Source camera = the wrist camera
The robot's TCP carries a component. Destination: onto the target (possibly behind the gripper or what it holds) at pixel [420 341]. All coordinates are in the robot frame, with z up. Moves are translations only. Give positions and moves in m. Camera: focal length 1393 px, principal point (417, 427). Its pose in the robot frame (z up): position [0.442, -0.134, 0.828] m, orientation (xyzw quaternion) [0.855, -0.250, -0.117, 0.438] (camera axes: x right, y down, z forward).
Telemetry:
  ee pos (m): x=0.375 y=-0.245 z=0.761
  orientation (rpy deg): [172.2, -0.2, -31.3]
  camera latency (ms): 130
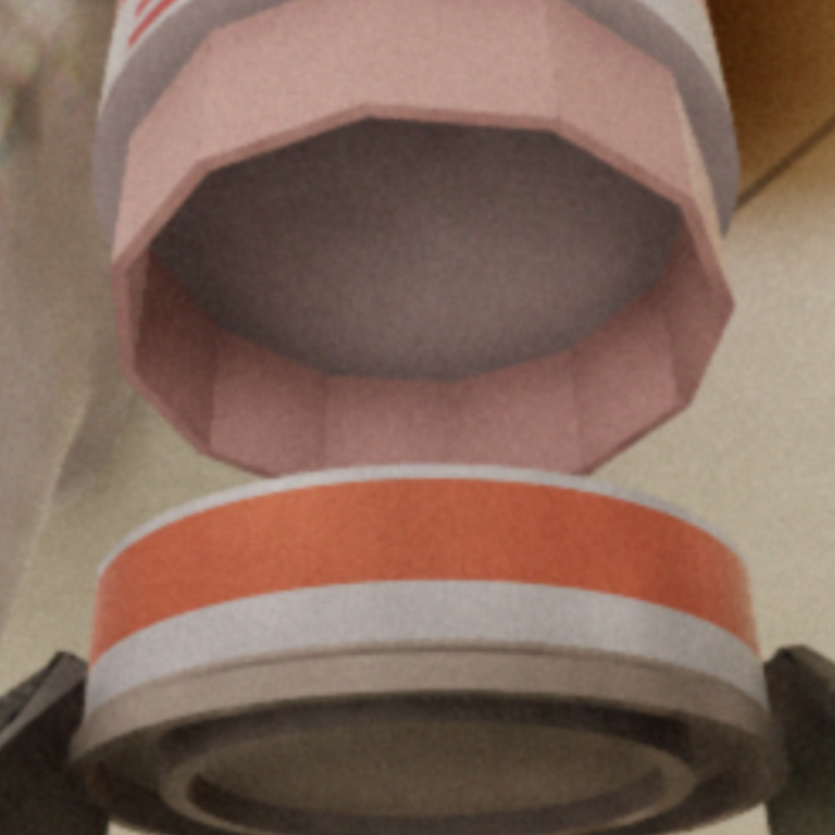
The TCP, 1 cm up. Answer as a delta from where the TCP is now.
x=0.000 y=0.000 z=0.010
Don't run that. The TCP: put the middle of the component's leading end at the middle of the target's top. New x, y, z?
x=0.388 y=-0.225 z=0.745
